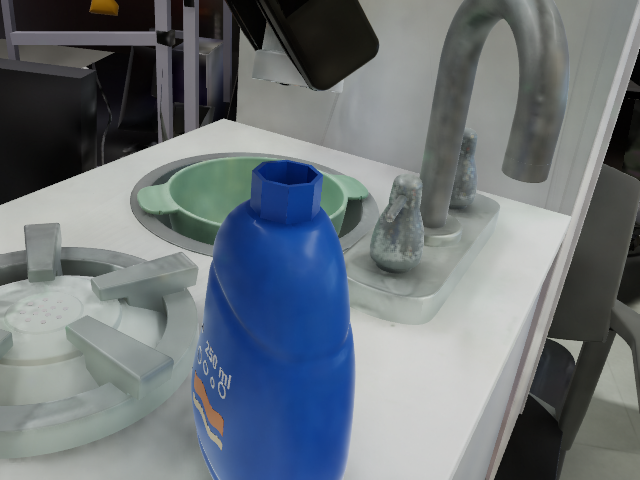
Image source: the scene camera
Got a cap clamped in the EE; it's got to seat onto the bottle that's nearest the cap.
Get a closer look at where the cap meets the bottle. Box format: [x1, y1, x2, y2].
[200, 70, 400, 270]
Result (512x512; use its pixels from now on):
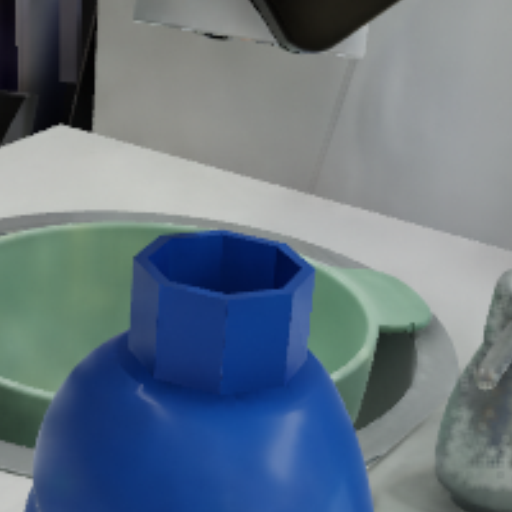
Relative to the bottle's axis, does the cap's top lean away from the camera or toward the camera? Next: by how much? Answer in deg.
away, 16 deg
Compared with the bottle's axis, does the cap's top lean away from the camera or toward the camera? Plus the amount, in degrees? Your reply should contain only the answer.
away, 16 deg
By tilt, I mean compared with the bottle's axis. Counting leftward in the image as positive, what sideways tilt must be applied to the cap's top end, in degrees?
4°
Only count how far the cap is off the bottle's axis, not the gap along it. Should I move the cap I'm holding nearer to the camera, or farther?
I should move it nearer.
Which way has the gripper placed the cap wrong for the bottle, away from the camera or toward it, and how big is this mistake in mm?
Away from the camera, 6.8 mm.
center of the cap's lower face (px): (248, 42)
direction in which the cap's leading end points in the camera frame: [-0.15, 0.97, 0.21]
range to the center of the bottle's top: 18.9 cm
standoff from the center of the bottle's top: 22.9 mm
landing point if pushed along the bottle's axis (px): (232, 240)
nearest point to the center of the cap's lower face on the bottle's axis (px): (240, 58)
